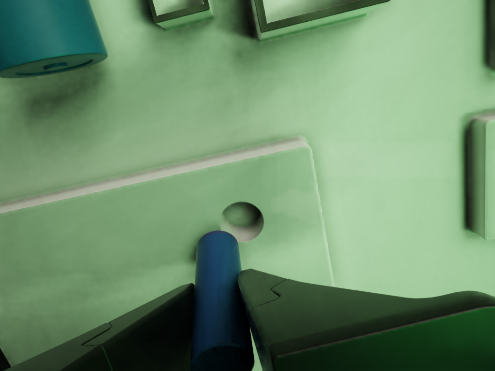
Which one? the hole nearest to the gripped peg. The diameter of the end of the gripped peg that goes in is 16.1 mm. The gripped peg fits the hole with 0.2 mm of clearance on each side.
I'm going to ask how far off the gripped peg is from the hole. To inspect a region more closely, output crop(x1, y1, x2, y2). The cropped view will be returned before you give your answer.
crop(90, 140, 320, 370)
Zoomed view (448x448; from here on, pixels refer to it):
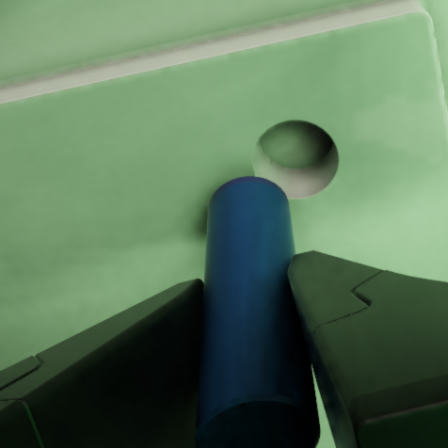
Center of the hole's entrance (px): (295, 160)
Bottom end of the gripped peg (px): (248, 208)
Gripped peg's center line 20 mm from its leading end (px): (251, 279)
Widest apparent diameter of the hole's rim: 85 px
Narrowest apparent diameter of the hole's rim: 77 px
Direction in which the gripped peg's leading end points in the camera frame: [-0.10, -0.42, 0.90]
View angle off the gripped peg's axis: 36°
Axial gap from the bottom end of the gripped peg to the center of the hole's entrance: 2 mm
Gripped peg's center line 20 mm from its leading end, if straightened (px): (238, 267)
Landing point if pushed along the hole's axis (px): (249, 203)

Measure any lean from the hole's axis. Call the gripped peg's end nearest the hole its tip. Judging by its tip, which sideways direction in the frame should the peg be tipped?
Right

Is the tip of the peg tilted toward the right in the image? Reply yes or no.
no

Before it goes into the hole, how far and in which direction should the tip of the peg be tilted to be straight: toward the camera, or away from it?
6° away from the camera

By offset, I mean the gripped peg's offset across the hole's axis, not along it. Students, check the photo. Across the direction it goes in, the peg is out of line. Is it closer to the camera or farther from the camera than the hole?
Farther

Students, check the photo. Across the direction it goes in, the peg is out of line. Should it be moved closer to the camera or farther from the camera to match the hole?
Closer
